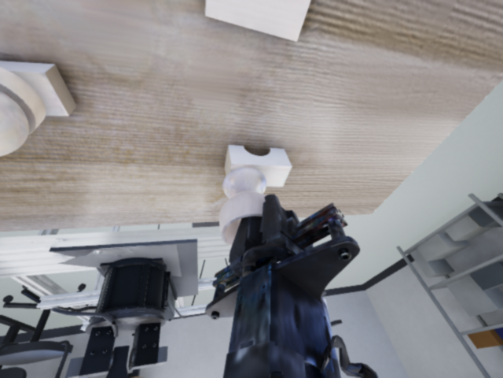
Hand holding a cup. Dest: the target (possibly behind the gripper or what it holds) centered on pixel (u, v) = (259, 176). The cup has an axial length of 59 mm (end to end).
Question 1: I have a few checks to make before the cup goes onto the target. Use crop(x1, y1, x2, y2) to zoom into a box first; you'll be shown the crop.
crop(130, 130, 290, 290)
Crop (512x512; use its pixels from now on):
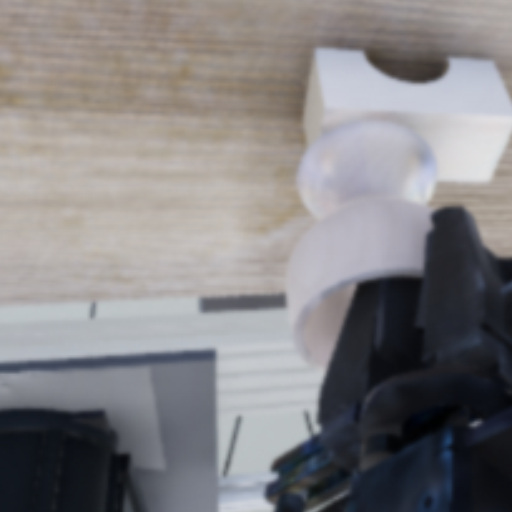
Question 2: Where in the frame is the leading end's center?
(367, 173)
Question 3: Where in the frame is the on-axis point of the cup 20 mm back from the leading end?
(373, 220)
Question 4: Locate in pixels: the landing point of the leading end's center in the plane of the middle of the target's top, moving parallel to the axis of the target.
(365, 164)
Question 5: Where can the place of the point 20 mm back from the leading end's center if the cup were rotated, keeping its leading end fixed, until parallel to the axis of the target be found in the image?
(378, 223)
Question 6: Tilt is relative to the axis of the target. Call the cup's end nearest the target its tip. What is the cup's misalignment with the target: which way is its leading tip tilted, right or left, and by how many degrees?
Right, 2 degrees
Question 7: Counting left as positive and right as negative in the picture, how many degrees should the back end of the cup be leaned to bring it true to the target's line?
-2°
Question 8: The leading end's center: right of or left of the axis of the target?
Left
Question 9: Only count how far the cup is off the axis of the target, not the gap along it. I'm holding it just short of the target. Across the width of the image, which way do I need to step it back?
To the right.
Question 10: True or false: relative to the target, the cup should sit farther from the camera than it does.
False
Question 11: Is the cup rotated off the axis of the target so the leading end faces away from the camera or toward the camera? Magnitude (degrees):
5° away
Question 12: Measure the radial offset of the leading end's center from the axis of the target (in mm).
16.2
